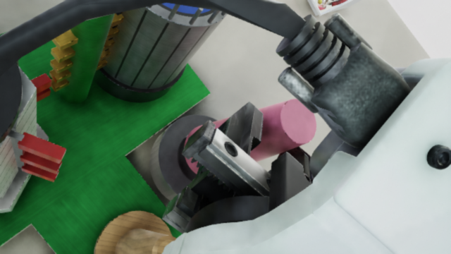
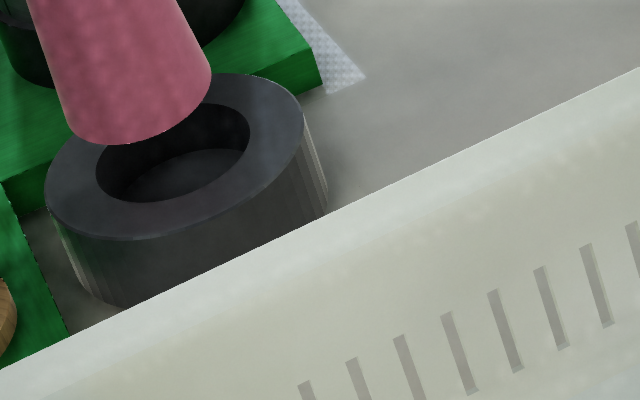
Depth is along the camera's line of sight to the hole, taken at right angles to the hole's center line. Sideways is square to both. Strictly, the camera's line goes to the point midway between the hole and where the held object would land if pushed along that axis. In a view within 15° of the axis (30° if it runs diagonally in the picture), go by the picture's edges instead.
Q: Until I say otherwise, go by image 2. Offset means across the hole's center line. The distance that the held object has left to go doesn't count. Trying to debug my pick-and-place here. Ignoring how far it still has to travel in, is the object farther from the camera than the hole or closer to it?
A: Farther

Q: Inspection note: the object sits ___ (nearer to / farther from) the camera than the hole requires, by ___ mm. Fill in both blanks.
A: Farther from, 2.5 mm

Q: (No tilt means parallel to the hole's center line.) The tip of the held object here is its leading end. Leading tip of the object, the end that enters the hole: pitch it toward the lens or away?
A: Toward the lens

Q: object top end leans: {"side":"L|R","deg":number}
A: {"side":"L","deg":2}

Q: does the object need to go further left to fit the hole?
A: no
